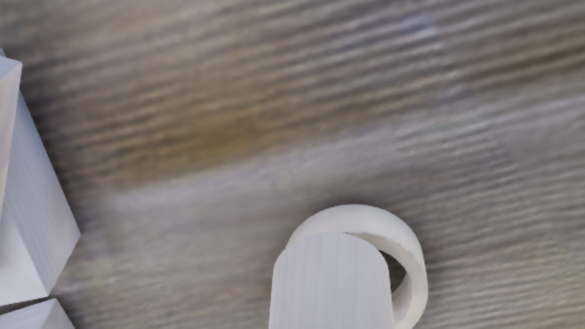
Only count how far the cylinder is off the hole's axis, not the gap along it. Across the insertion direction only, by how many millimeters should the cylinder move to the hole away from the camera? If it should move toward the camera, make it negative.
+14.2 mm
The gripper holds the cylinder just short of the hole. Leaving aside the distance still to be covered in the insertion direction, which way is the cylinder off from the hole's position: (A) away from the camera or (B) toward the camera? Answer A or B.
B
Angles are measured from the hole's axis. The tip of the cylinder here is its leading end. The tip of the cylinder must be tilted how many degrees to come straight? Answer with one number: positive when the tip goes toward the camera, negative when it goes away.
-7°
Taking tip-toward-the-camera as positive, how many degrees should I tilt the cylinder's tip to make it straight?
-7 degrees
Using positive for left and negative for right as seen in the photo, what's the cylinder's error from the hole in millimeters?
+6.2 mm
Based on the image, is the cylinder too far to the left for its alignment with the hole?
Yes
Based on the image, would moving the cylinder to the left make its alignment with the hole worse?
Yes
